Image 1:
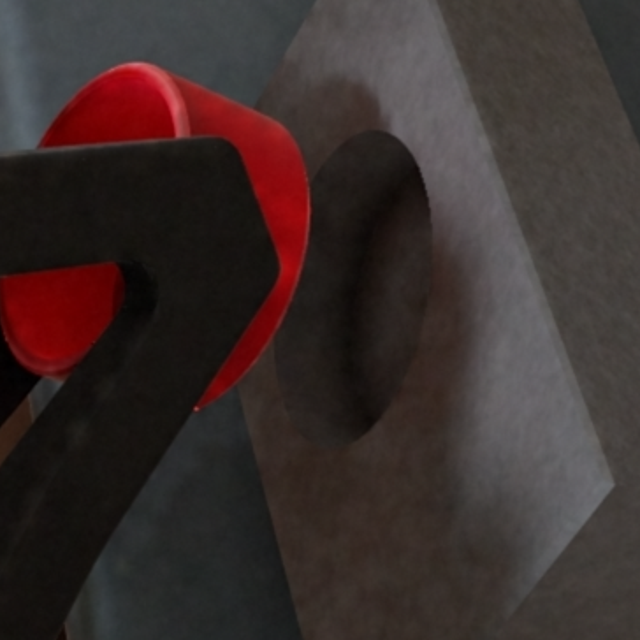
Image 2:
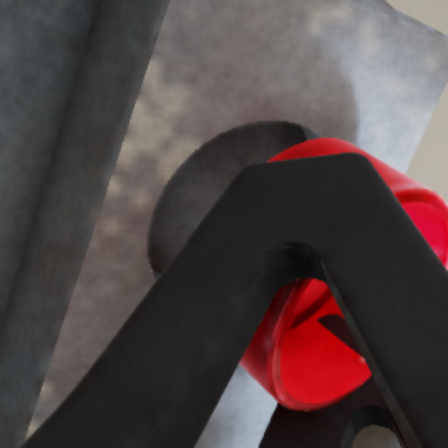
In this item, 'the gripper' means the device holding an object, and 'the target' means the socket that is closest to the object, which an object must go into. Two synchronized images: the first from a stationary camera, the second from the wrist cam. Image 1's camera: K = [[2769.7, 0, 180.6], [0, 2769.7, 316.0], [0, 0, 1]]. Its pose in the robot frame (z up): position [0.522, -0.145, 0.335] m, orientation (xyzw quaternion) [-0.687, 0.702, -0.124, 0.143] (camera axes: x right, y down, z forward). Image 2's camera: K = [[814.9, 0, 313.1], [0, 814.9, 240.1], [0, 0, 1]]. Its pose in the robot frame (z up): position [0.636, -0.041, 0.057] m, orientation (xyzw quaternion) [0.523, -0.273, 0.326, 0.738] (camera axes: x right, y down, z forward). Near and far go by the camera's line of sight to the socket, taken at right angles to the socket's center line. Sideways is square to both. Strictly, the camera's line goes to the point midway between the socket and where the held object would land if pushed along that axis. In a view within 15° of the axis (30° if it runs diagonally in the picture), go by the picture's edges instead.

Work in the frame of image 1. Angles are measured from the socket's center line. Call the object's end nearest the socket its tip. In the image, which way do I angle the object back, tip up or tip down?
Tip up
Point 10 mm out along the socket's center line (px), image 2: [285, 257]
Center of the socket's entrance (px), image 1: [348, 289]
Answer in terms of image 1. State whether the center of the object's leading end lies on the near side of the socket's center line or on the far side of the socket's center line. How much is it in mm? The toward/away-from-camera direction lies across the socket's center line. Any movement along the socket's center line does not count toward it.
Far side, 4.6 mm
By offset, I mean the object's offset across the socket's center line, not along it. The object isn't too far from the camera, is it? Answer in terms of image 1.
Yes, it is.
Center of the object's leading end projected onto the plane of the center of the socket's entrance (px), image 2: [241, 199]
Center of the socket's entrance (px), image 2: [251, 222]
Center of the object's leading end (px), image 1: [215, 266]
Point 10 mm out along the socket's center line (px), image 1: [258, 273]
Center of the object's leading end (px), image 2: [285, 242]
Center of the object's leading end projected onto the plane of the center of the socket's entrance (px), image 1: [327, 285]
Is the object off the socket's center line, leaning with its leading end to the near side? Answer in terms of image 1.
No
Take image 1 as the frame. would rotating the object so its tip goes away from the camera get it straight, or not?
no
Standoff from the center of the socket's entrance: 12.4 mm
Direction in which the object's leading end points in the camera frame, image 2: [-0.67, -0.49, 0.55]
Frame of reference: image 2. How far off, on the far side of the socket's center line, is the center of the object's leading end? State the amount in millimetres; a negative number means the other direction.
-4.4
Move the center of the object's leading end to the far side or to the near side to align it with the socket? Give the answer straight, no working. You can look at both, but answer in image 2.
Far side
